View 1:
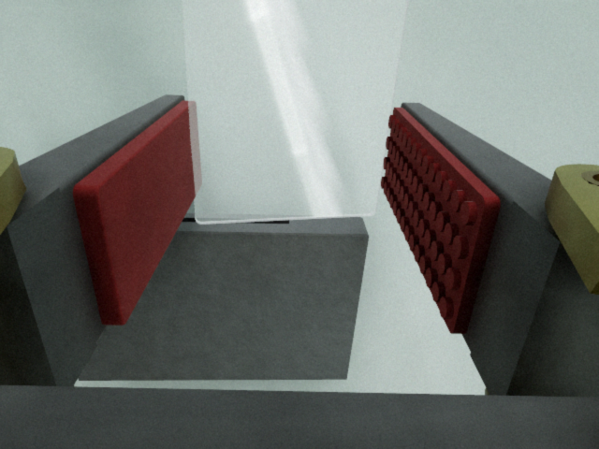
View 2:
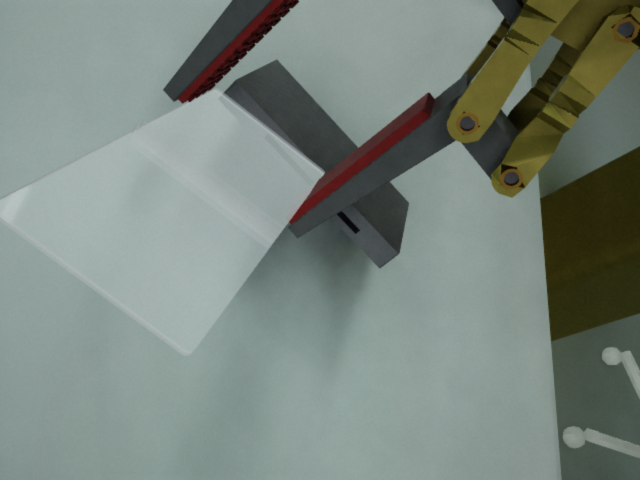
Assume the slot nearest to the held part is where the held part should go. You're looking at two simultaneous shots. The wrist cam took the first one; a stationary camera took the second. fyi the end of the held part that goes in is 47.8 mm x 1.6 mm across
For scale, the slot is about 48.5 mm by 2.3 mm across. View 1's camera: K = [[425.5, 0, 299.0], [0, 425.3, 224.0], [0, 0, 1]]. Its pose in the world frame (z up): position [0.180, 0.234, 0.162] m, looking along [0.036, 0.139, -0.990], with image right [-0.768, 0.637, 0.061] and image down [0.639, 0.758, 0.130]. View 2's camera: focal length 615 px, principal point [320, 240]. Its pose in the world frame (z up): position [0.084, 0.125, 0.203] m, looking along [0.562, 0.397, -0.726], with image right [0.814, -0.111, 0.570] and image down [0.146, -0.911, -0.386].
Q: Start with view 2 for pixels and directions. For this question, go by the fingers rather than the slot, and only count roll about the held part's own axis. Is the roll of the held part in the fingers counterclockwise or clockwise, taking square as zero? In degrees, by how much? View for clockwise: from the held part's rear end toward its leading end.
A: counterclockwise, 13°

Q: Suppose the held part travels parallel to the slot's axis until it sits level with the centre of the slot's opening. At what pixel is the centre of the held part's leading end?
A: [272, 129]

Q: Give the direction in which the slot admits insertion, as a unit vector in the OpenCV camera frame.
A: [0.19, -0.39, 0.90]

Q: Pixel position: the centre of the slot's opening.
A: [312, 184]

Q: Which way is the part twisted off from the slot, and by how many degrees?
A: Counterclockwise, 10°

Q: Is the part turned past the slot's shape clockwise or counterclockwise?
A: counterclockwise

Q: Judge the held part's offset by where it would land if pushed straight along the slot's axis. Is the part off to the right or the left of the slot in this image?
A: The left

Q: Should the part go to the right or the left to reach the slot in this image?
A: The right

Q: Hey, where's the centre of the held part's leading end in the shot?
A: [270, 131]

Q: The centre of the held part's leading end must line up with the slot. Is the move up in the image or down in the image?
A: down

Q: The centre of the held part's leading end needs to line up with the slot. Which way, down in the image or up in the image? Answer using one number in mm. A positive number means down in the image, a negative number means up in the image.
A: 20

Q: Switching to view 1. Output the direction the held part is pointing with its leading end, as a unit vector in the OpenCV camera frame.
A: [-0.06, 0.89, 0.45]

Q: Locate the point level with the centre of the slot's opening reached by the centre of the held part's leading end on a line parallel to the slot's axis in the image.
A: [289, 228]

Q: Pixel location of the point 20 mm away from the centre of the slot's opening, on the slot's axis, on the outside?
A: [193, 149]

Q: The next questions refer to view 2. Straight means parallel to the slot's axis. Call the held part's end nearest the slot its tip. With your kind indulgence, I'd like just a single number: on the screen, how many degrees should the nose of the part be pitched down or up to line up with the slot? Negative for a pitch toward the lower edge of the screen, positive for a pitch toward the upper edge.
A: -2°

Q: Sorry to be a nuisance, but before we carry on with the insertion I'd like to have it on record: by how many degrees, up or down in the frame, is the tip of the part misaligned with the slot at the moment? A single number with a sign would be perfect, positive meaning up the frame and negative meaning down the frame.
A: +2°

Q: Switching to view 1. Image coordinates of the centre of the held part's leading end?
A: [289, 218]

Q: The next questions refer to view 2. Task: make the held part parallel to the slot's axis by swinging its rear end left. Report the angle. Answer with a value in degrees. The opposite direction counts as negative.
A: -3

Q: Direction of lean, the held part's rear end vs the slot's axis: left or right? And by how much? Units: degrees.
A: left, 3°

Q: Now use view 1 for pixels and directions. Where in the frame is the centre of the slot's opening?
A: [198, 220]

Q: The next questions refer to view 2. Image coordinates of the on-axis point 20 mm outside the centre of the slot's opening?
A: [300, 203]

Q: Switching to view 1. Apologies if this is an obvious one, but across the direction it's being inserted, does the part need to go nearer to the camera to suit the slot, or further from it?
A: further

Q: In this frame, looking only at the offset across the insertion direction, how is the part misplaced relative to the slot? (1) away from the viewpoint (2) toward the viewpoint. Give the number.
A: 2

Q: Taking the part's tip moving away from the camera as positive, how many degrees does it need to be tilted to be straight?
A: 3°
